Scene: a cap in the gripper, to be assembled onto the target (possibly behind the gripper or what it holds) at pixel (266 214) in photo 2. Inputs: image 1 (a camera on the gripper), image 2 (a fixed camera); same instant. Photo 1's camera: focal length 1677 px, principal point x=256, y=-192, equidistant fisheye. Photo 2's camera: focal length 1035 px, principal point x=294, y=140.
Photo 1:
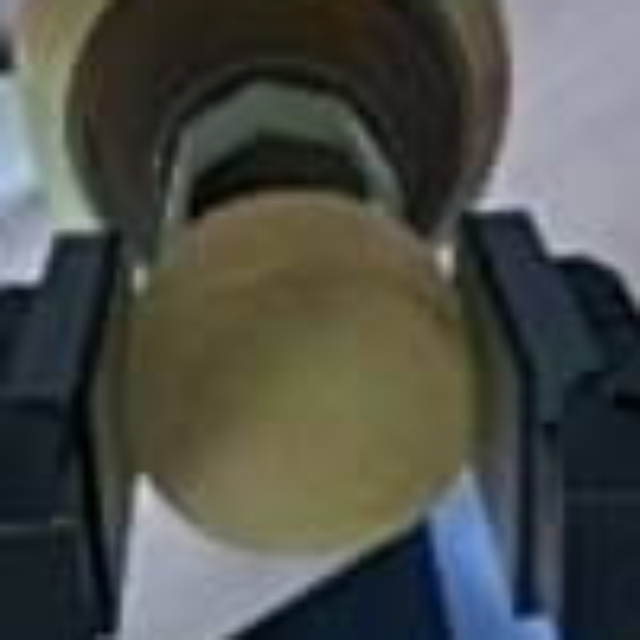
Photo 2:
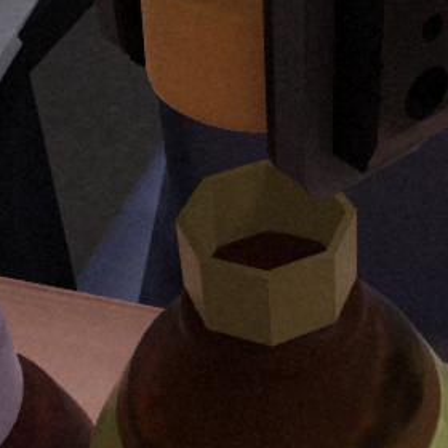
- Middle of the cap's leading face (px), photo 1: x=295, y=337
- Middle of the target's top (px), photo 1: x=282, y=230
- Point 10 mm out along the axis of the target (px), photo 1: x=285, y=265
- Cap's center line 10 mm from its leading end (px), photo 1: x=300, y=389
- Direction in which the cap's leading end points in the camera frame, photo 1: [-0.02, -0.16, 0.99]
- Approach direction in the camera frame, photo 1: [-0.02, -0.11, 0.99]
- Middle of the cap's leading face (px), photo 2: x=267, y=69
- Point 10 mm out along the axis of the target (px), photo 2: x=262, y=159
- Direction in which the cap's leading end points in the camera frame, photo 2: [-0.01, 0.82, 0.57]
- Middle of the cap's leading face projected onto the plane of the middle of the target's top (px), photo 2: x=275, y=207
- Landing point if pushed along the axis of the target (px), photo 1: x=286, y=246

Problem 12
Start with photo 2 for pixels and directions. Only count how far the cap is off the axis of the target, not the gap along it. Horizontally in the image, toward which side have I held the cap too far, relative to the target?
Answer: The right.

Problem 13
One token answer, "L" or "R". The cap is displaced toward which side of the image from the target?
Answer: R

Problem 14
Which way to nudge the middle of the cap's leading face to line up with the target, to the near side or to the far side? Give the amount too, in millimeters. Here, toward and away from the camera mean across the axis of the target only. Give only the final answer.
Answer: 1.5 mm to the near side

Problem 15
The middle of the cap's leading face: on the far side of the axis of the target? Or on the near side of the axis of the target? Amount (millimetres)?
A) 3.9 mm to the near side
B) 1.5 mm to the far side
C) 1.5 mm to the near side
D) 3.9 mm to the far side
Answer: B

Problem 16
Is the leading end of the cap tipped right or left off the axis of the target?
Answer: Left

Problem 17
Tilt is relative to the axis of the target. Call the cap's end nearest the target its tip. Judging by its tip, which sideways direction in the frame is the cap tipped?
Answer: Left

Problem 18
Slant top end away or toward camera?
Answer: toward

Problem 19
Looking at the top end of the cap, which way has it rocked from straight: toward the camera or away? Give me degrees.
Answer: Away from the camera, 2°
